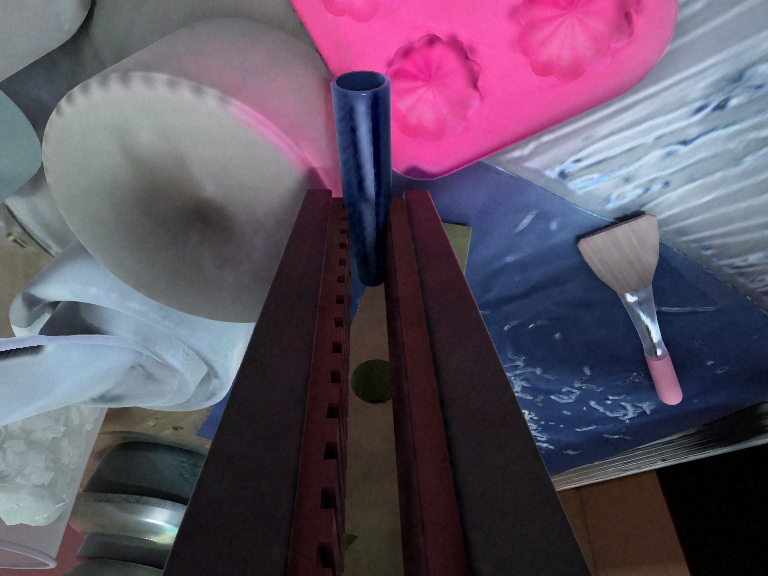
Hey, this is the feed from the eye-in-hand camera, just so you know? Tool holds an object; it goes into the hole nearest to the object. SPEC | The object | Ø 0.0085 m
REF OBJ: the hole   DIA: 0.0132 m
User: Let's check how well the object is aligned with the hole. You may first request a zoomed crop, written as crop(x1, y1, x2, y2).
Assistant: crop(240, 120, 570, 450)
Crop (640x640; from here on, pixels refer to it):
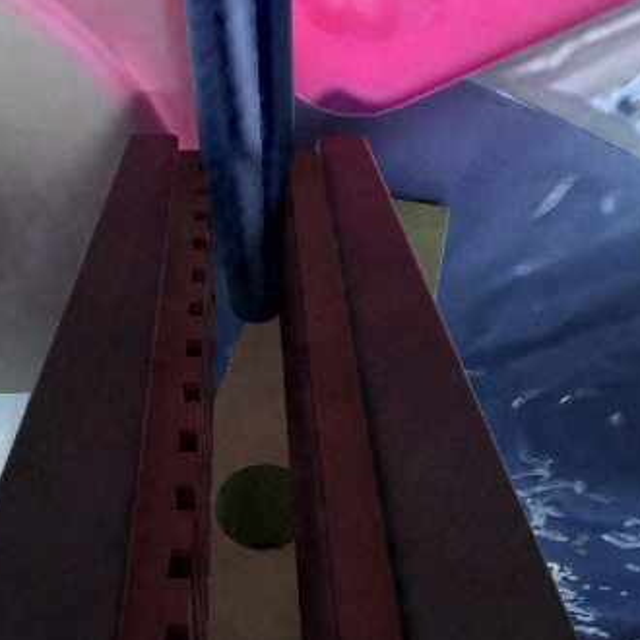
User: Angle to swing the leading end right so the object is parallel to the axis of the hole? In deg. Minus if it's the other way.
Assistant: -1
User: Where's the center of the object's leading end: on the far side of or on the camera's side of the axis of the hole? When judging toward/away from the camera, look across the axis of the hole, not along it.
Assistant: Far side
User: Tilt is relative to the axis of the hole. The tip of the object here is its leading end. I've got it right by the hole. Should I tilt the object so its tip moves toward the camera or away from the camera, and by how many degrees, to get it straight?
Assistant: Tip toward the camera, 2°
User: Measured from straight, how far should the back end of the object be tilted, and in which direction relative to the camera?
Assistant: 2°, away from the camera
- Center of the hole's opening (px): (264, 505)
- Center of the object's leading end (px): (256, 308)
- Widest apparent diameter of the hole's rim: 99 px
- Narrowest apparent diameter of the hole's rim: 85 px
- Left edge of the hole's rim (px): (214, 506)
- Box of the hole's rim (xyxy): [215, 464, 313, 549]
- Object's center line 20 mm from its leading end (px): (247, 155)
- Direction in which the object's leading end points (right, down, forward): [0.02, 0.68, 0.73]
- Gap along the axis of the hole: 32.4 mm
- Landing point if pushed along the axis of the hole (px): (260, 477)
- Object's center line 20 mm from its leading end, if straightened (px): (253, 151)
